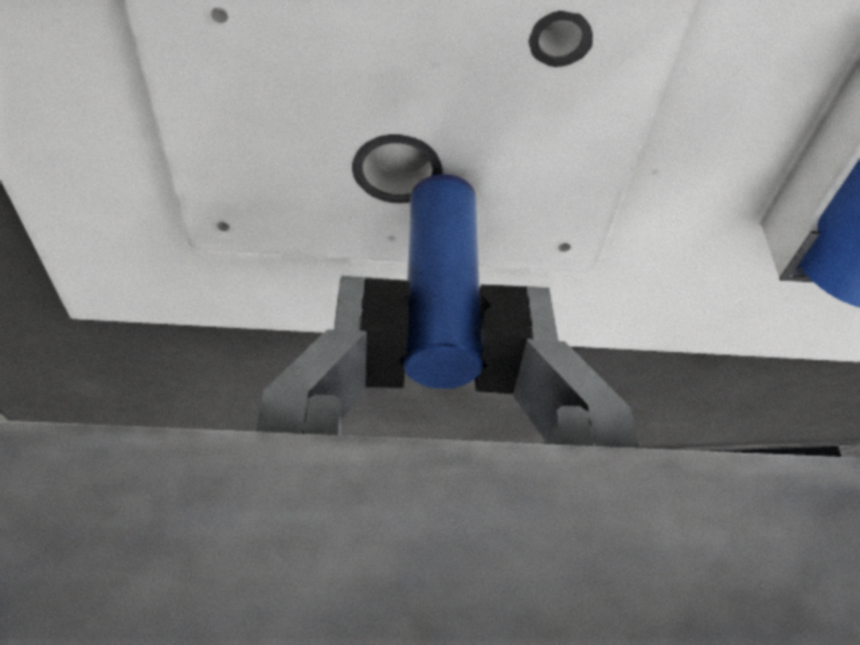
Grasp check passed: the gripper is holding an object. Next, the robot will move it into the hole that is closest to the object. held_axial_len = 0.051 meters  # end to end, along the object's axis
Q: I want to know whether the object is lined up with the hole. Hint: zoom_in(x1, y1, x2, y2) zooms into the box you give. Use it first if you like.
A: zoom_in(260, 130, 590, 460)
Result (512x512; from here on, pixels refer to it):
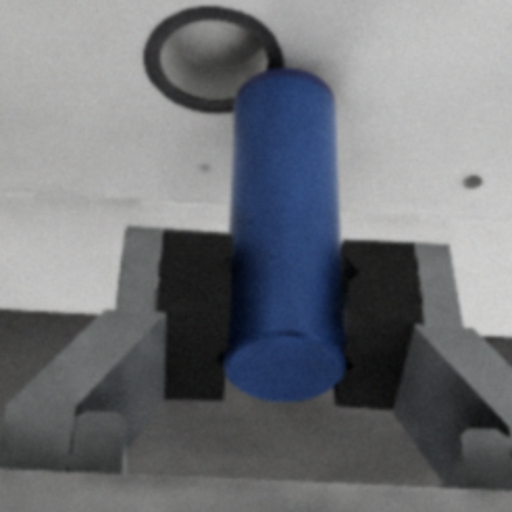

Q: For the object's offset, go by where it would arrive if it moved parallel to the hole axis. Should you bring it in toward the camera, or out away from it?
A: In toward the camera

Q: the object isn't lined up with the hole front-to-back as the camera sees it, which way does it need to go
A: forward, toward the camera

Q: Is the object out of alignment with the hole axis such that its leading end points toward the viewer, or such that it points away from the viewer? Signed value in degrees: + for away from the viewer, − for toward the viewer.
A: +1

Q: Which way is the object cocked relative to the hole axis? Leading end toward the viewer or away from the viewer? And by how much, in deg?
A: away, 1°

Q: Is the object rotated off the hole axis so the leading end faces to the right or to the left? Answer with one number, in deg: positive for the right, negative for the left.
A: 0

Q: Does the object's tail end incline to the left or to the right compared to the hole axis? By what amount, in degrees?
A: 0°
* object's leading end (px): (285, 104)
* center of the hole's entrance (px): (213, 62)
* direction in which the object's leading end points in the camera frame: [0.01, -0.79, 0.62]
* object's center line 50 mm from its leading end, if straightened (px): (283, 371)
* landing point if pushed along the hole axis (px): (285, 91)
